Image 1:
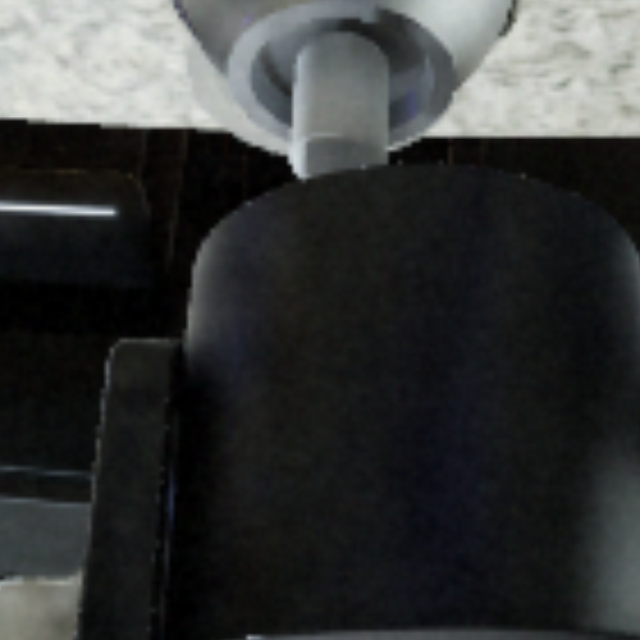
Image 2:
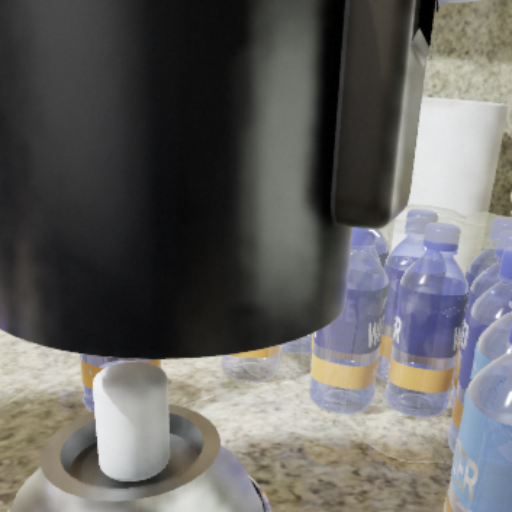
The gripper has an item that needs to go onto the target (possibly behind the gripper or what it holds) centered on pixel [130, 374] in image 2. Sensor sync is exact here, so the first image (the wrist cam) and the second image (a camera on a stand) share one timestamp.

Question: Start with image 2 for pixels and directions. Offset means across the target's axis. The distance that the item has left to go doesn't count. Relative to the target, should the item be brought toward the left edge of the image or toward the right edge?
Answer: It should be brought toward the left edge.
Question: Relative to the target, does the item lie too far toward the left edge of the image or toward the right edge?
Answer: It lies too far toward the right edge.
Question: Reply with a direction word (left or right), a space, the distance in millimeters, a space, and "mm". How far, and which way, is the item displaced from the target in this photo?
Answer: right 7 mm
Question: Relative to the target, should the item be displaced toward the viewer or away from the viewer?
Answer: Away from the viewer
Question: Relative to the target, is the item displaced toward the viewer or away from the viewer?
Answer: Toward the viewer
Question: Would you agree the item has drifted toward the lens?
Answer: Yes
